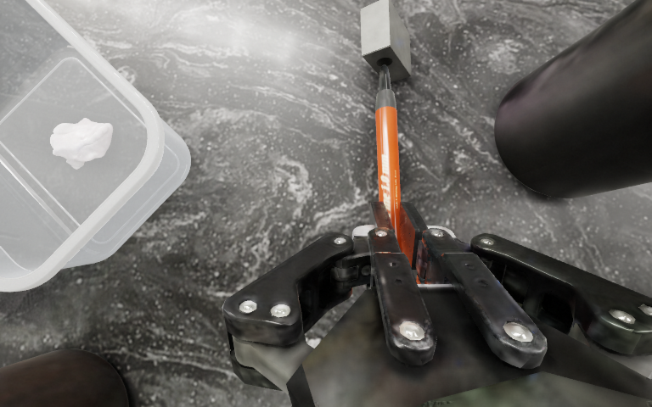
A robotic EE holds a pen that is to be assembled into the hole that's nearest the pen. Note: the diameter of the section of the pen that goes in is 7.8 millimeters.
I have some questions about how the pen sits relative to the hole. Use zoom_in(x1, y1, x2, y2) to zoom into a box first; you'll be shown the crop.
zoom_in(320, 30, 420, 130)
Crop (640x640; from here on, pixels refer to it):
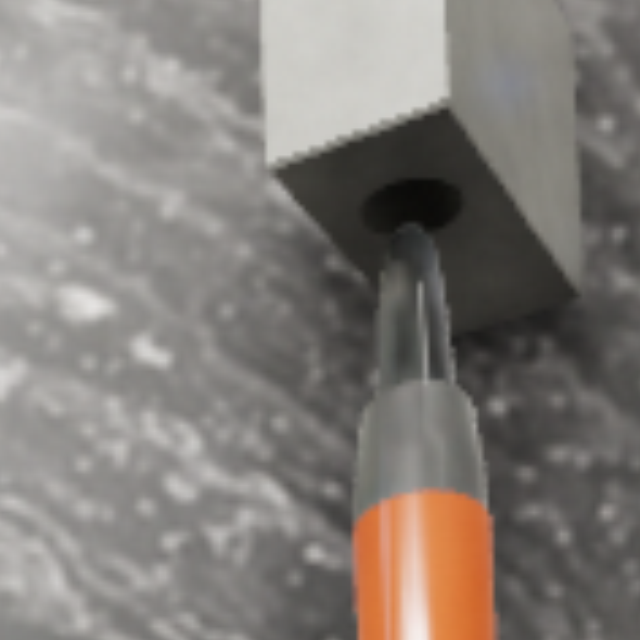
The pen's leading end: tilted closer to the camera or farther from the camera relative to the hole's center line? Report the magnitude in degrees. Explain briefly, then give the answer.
If it were straight, the pen would be seen about 60° from end-on
It's seen about 50° from end-on
Its back end leans 60 - 50 = 10° closer to the camera, so its leading end points farther from the camera
Final answer: farther, 10°
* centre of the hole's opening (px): (411, 208)
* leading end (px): (408, 228)
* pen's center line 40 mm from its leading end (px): (423, 560)
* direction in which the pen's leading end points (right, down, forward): [0.02, -0.96, 0.27]
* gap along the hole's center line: 1.9 mm
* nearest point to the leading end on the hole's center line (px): (412, 225)
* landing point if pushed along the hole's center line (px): (408, 211)
